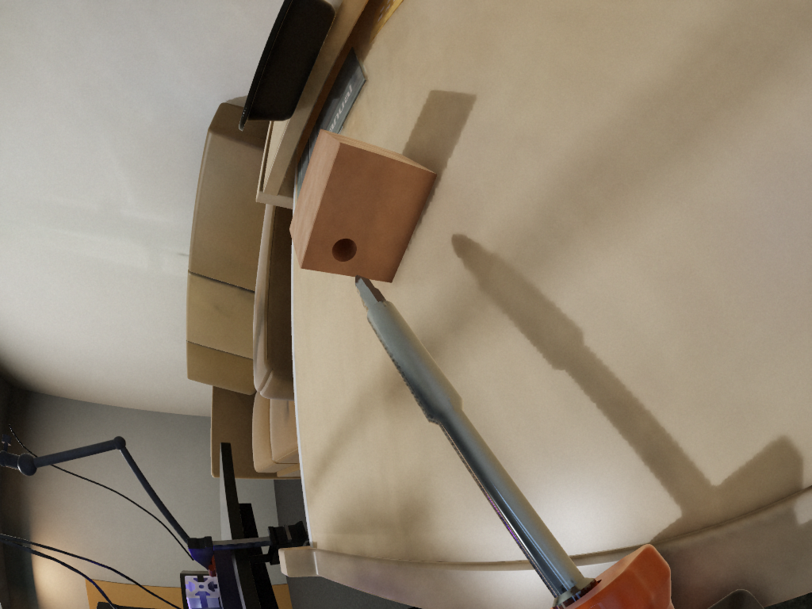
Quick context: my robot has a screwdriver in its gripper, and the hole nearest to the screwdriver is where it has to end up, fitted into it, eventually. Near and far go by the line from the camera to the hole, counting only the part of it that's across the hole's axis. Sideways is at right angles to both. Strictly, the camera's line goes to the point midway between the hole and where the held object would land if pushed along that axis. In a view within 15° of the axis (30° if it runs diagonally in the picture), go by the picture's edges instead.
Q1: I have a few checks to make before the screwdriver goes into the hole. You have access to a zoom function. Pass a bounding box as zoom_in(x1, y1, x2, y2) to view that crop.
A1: zoom_in(290, 220, 430, 360)
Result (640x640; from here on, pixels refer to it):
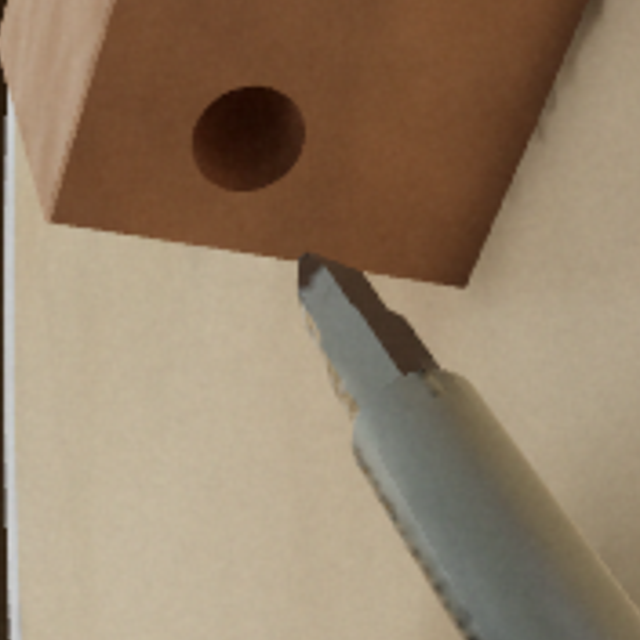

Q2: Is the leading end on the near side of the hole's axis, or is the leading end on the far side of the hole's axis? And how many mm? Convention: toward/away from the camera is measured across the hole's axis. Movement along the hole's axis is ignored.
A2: near side, 2 mm

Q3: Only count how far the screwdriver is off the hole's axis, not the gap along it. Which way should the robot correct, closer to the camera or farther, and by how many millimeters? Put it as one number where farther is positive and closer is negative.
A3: +2 mm

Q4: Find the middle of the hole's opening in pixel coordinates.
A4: [248, 139]

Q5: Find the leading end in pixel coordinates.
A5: [307, 259]

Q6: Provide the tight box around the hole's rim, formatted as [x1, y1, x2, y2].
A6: [191, 86, 304, 191]

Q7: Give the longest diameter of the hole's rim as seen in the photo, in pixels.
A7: 118 px

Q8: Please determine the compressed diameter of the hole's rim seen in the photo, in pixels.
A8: 101 px

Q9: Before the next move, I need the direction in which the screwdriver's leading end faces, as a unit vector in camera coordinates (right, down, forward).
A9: [-0.41, -0.53, 0.74]

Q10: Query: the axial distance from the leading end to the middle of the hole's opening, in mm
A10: 23 mm

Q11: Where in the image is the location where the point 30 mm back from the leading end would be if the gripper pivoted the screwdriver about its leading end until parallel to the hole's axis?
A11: [446, 509]

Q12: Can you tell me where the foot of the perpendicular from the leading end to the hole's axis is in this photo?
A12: [322, 271]

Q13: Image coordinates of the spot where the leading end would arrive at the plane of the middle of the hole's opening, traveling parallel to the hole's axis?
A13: [235, 128]
